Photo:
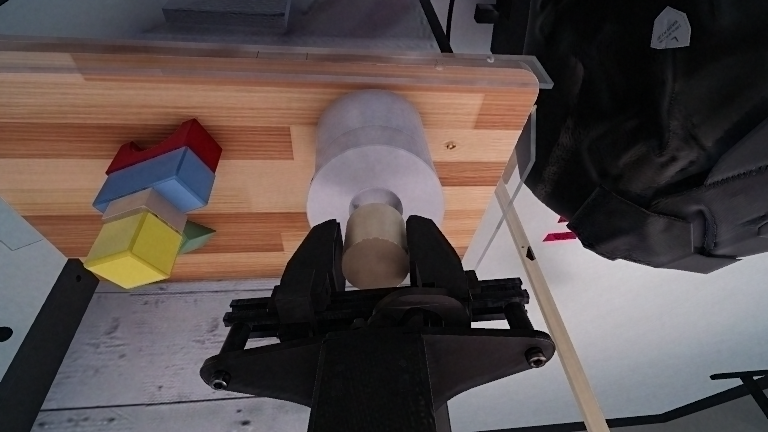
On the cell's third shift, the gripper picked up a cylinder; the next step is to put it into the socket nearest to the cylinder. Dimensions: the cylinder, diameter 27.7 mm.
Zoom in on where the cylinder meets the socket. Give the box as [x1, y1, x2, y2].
[270, 110, 460, 300]
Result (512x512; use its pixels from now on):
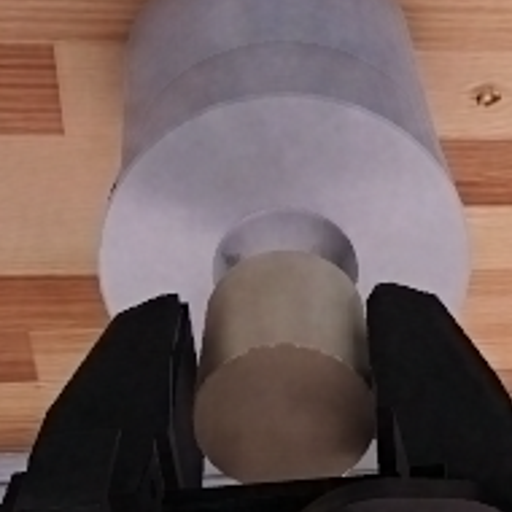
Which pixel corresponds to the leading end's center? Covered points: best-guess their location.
(285, 319)
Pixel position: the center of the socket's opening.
(285, 273)
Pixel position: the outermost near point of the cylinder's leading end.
(284, 248)
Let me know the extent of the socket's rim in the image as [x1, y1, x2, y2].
[211, 207, 358, 334]
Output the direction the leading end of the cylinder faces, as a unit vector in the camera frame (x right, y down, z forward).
[-0.02, -0.49, 0.87]
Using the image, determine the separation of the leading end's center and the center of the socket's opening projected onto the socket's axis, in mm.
30.7
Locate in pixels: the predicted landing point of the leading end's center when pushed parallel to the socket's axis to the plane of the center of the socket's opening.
(284, 238)
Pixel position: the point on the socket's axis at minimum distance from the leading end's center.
(286, 357)
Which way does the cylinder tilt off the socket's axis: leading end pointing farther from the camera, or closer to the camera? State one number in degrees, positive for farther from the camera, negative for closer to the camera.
1
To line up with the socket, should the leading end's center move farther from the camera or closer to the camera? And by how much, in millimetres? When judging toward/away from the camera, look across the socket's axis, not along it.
8.0 mm farther
